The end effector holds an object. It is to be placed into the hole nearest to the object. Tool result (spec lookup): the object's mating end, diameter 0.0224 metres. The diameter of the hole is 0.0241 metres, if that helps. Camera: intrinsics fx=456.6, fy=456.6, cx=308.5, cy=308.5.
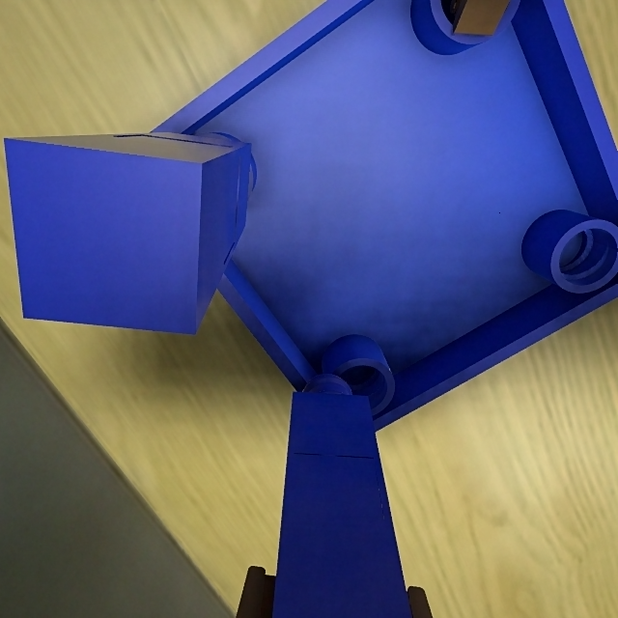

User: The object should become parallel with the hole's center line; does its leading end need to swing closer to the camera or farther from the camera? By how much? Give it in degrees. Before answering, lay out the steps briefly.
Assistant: Leading end at (326, 392)
50 mm back along its center line: (329, 468)
If it were straight, that would be at (339, 468)
The difference has a component of 2.4 px closer to the camera
At about 2.29 px/mm, that's 2.4 / 2.29 = 1.0 mm
Its rear end leans asin(1.0 / 50) = 1° that way, so its leading end points farther from the camera
=> 1° closer
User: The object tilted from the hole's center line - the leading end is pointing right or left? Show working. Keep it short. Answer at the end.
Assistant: Leading end at (326, 392)
50 mm back along its center line: (329, 468)
If it were straight, that would be at (339, 468)
The difference has a component of 9.3 px left
At about 2.85 px/mm, that's 9.3 / 2.85 = 3.3 mm
Its rear end leans asin(3.3 / 50) = 4° that way, so its leading end points right
=> right
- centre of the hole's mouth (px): (360, 389)
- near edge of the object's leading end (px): (321, 373)
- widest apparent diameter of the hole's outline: 54 px
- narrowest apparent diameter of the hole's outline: 46 px
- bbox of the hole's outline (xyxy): [333, 365, 387, 412]
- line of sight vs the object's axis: 31°
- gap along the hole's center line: 0.8 mm
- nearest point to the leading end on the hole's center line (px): (360, 390)
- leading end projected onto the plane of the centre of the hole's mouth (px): (326, 391)
